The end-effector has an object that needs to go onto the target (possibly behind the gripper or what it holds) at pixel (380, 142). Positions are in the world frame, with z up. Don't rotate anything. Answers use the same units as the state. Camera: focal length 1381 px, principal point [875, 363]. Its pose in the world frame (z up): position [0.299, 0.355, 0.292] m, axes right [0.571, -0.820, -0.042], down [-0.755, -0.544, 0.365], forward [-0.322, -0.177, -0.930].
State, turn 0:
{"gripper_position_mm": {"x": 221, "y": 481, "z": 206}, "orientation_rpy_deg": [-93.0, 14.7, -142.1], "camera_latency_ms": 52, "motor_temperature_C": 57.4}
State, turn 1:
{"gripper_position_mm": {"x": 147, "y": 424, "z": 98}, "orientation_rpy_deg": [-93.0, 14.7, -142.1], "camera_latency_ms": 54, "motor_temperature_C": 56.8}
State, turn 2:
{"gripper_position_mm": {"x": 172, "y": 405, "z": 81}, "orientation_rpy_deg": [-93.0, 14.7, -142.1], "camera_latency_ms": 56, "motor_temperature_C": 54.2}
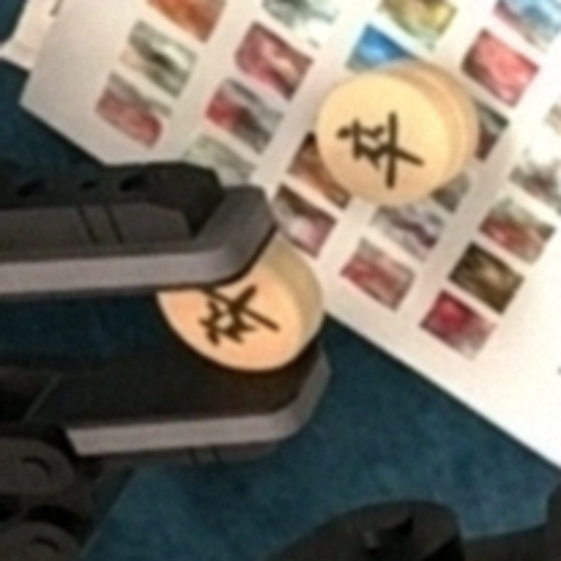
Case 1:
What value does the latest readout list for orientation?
[-93.0, 14.7, -142.1]
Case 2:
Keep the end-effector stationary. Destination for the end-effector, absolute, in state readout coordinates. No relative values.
{"x": 172, "y": 405, "z": 81}
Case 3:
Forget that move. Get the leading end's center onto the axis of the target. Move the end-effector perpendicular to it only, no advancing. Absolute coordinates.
{"x": 193, "y": 405, "z": 81}
